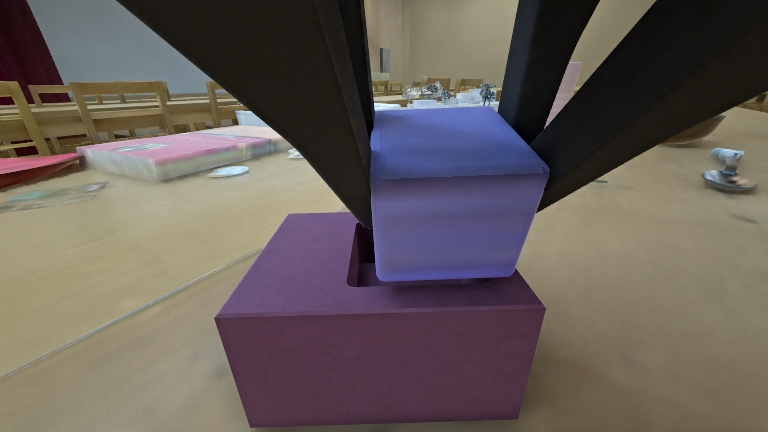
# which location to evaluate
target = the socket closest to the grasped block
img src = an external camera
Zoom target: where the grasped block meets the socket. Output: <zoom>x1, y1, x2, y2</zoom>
<zoom>180, 0, 600, 420</zoom>
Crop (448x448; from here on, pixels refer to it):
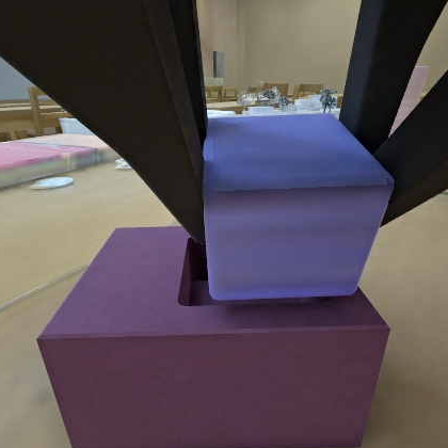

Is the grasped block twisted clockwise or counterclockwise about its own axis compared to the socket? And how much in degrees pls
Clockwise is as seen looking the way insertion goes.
0 degrees

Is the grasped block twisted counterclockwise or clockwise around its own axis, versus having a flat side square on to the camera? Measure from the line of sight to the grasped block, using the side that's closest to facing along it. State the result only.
counterclockwise

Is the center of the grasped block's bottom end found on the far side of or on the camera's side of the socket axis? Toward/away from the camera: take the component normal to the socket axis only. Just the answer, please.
camera's side

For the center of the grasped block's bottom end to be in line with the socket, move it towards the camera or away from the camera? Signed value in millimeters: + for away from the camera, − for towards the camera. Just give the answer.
4

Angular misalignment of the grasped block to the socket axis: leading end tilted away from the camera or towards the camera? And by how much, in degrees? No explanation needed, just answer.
15 degrees away

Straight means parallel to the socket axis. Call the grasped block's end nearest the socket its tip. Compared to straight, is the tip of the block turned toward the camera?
No

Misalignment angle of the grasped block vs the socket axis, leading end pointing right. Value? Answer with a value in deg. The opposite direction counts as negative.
-1

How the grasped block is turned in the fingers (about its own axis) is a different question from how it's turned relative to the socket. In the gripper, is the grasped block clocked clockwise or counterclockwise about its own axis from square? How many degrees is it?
1 degree counterclockwise

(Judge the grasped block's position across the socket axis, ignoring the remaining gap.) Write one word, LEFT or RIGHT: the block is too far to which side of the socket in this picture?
RIGHT

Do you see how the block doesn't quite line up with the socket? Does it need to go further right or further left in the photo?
It needs to go further left.
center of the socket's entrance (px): [246, 263]
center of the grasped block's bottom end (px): [271, 249]
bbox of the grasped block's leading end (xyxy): [209, 209, 356, 304]
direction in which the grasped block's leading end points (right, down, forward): [0.03, 0.78, 0.62]
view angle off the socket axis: 60 degrees
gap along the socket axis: 6 mm
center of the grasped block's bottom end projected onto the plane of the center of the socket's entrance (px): [269, 272]
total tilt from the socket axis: 15 degrees
